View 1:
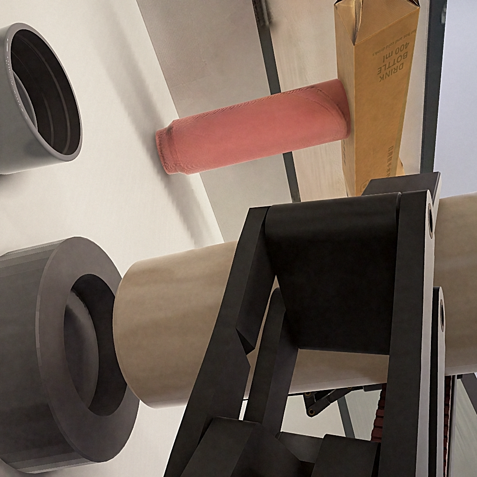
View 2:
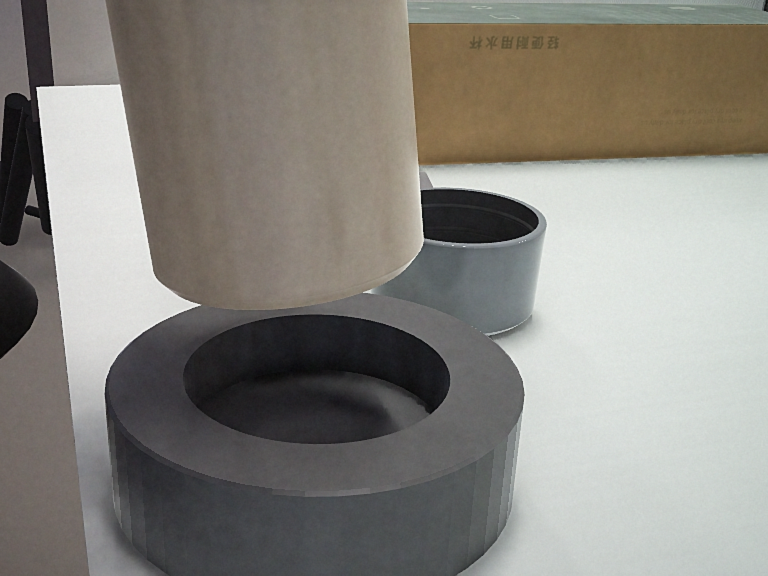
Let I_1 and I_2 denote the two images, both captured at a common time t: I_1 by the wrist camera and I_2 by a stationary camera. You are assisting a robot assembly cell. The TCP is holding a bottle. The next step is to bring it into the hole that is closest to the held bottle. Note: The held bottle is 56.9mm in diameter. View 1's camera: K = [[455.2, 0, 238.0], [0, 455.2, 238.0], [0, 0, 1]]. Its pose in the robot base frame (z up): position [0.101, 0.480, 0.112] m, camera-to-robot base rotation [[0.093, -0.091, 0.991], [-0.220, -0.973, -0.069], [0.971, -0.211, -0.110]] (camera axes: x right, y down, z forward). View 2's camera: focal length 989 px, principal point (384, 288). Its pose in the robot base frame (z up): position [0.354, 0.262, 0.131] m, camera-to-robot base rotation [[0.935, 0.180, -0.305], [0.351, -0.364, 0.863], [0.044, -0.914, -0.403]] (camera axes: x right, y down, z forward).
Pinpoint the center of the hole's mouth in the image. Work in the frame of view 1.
(100, 342)
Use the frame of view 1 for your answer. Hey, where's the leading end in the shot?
(148, 332)
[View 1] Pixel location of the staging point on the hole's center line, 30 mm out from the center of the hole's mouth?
(170, 328)
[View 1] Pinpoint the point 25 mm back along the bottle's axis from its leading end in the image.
(208, 322)
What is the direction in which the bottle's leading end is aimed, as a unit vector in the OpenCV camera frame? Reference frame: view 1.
[-0.95, 0.19, 0.24]
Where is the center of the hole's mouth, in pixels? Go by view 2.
(317, 371)
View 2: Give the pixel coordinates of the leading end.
(291, 262)
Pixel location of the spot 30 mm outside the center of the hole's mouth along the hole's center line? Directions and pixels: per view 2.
(320, 243)
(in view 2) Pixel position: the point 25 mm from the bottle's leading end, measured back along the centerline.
(276, 147)
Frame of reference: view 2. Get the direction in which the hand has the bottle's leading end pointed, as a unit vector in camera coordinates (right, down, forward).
[0.08, 0.93, 0.36]
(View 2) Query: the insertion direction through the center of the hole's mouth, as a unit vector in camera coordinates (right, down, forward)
[-0.04, 0.91, 0.40]
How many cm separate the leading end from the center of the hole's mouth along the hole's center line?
2.4 cm
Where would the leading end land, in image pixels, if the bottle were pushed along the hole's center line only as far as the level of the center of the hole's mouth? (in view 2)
(290, 360)
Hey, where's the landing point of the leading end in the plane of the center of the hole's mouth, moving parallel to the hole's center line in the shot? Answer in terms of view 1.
(92, 343)
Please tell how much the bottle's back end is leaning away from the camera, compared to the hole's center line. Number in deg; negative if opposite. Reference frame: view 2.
3
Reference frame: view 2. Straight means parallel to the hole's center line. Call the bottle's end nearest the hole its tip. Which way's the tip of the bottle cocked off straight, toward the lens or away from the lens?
Toward
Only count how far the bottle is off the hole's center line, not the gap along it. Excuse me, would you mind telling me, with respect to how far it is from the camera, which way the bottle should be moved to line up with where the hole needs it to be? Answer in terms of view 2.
Nearer the camera
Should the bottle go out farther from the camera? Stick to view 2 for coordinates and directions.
No
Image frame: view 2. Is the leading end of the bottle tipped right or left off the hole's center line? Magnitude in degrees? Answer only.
7 deg right
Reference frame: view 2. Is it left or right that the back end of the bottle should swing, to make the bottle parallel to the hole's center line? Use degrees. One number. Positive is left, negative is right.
-7
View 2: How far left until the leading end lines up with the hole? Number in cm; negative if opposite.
-0.6
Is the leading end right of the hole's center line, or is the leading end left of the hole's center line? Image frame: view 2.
Left
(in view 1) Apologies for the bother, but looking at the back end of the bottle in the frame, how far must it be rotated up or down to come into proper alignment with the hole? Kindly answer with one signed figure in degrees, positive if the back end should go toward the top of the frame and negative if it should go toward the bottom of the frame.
+2°
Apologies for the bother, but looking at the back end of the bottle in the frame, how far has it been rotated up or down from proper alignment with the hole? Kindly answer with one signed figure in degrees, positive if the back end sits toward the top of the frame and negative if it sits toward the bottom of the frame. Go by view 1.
-2°
